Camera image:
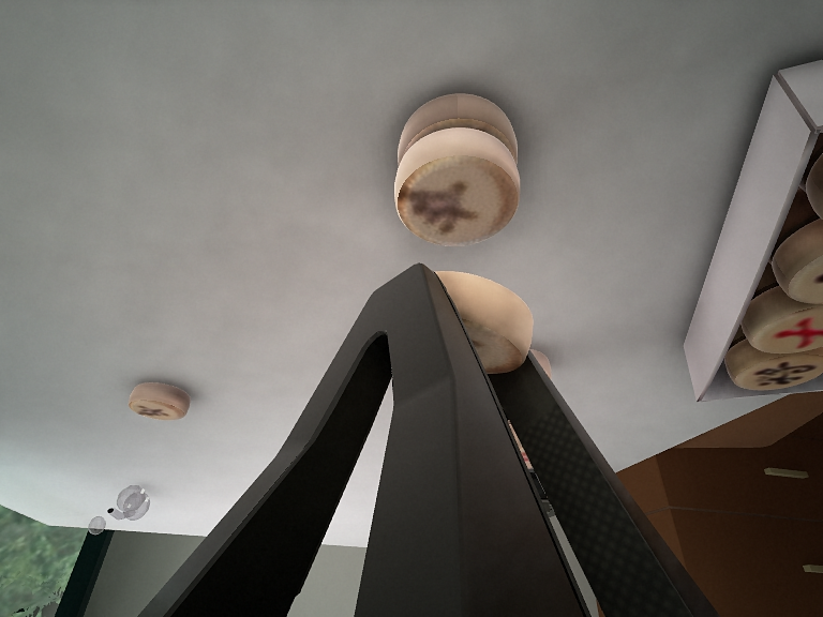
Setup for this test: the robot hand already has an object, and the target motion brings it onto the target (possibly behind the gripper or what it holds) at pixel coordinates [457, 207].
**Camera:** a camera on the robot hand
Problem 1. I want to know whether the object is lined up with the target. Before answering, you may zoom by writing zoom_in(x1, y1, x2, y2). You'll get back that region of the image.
zoom_in(330, 50, 630, 350)
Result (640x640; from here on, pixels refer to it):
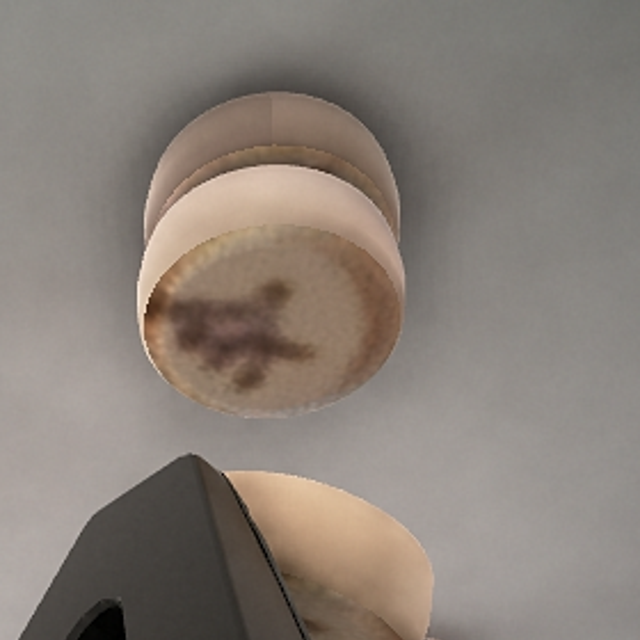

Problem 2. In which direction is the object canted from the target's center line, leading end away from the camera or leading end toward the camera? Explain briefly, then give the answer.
If it were straight, the object would be seen about 55° from end-on
It's seen about 62° from end-on
Its rear end leans 62 - 55 = 7° away from the camera, so its leading end points toward the camera
So: Toward

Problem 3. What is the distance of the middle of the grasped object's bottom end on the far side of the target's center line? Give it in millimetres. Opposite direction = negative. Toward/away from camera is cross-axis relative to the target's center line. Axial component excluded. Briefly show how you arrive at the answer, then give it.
Leading end at [295, 542], target at [270, 336]
Gap along the axis ≈ 18.9 mm
Pushed straight on, it lands at [287, 395]
Its miss has a component of 60.3 px away from the camera
Scale that way ≈ 7.12 px/mm
Offset = 60.3 / 7.12 = 8.5 mm
So: 8.5

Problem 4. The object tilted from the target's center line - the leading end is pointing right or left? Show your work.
Leading end at [295, 542]
10 mm back along its center line: [267, 637]
If it were straight, that would be at [300, 634]
The difference has a component of 32.3 px left
At about 11.3 px/mm, that's 32.3 / 11.3 = 2.9 mm
Its rear end leans asin(2.9 / 10) = 17° that way, so its leading end points right
So: Right
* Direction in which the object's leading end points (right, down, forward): [0.30, -0.86, 0.42]
